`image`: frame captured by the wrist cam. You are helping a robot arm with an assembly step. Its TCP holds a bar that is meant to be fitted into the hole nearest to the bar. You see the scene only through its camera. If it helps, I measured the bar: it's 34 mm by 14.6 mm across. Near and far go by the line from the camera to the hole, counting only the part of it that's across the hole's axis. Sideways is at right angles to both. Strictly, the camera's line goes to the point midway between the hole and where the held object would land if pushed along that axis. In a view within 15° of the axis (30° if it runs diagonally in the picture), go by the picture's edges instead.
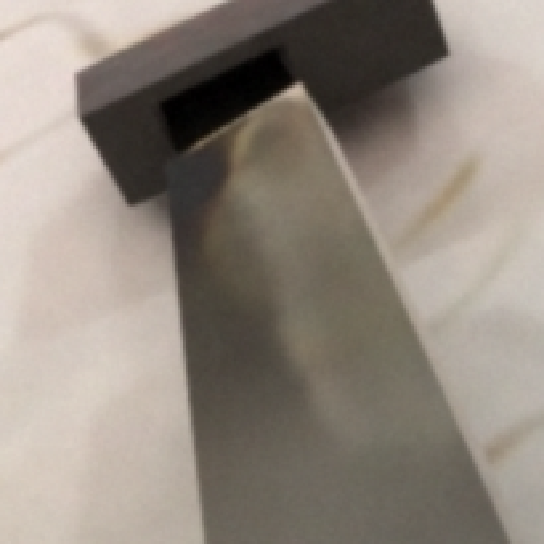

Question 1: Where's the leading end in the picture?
(248, 147)
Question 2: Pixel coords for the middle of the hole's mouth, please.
(229, 101)
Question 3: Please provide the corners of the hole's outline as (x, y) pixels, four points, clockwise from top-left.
(150, 106), (283, 43), (306, 97), (177, 158)
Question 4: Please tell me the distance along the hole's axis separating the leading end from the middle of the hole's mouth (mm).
23.9 mm
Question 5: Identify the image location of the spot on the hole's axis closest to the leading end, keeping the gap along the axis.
(250, 145)
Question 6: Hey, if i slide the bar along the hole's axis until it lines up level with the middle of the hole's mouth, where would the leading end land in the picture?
(228, 103)
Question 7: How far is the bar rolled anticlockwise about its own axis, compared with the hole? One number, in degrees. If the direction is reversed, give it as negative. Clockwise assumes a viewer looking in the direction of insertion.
9
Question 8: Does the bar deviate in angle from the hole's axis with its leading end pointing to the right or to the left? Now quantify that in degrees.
Right, 4°
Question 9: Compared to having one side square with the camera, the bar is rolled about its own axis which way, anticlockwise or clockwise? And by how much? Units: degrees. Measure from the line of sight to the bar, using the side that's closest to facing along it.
Anticlockwise, 17°
